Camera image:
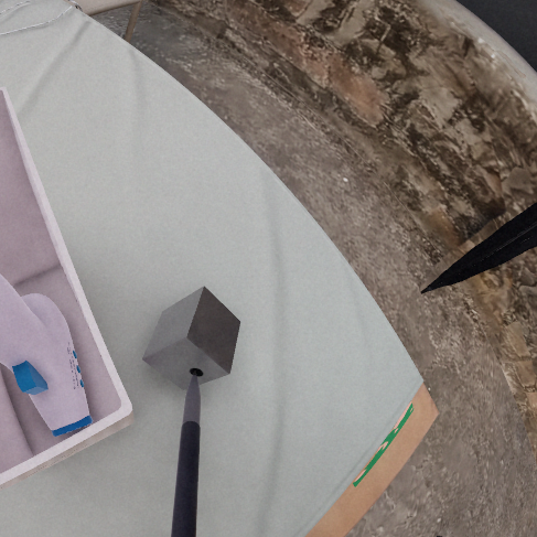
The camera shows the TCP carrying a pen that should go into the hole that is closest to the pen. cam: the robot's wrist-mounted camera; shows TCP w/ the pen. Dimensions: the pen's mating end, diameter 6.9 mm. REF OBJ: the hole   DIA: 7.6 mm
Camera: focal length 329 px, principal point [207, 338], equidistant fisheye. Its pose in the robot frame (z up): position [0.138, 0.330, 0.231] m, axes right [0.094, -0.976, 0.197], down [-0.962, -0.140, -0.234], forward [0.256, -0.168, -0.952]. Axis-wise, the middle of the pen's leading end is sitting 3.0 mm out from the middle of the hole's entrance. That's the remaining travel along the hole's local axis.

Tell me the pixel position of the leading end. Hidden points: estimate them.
[194, 371]
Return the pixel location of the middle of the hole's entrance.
[196, 372]
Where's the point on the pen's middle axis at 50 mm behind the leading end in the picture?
[189, 441]
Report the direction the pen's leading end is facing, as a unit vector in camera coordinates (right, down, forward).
[0.02, -0.53, 0.85]
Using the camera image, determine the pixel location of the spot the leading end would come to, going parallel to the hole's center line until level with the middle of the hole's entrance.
[196, 367]
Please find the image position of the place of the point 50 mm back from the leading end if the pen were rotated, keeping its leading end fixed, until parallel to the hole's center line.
[170, 455]
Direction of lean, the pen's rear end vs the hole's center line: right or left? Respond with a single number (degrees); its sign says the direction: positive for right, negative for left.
7
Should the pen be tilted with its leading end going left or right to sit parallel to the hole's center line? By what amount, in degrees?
Right, 7°
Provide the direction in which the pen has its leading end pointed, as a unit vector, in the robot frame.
[0.73, -0.09, -0.68]
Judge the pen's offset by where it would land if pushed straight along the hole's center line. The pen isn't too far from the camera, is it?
No, it isn't.
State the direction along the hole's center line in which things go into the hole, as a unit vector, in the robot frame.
[0.89, -0.21, -0.40]
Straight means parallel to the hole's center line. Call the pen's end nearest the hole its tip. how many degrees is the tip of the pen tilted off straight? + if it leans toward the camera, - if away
-18°
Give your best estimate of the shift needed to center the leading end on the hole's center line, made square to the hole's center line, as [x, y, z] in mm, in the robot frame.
[-2.2, -1.1, -4.3]
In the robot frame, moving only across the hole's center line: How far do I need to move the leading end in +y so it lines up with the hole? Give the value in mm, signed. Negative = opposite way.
-1
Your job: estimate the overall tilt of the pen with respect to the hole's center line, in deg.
20°
